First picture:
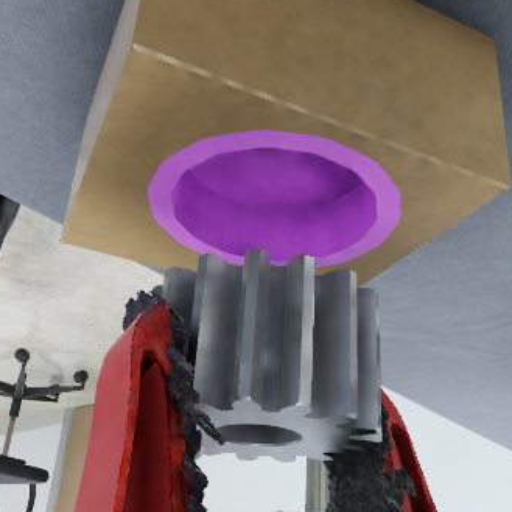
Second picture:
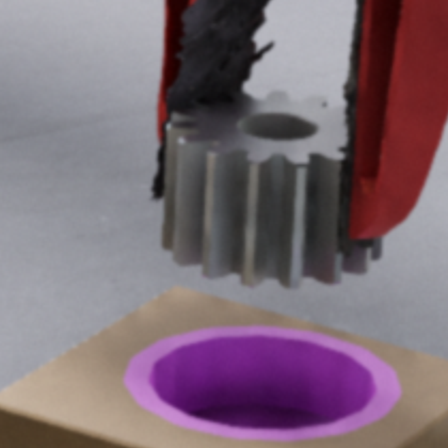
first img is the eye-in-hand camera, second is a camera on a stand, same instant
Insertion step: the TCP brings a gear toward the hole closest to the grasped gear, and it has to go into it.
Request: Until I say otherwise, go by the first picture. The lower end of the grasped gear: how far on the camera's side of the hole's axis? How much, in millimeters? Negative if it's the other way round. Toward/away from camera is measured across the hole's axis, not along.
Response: +7.1
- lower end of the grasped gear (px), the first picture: [265, 305]
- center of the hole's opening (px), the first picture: [273, 212]
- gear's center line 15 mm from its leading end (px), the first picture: [261, 380]
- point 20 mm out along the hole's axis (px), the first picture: [267, 297]
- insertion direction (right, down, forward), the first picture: [0.07, -0.91, 0.41]
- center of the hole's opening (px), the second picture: [262, 381]
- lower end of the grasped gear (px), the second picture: [271, 248]
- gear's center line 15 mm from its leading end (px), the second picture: [275, 175]
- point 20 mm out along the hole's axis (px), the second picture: [267, 286]
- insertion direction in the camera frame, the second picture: [-0.03, 0.90, 0.43]
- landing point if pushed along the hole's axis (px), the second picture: [265, 366]
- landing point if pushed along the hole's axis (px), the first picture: [273, 193]

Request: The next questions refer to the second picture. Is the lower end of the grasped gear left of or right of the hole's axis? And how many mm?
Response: 0.4 mm right
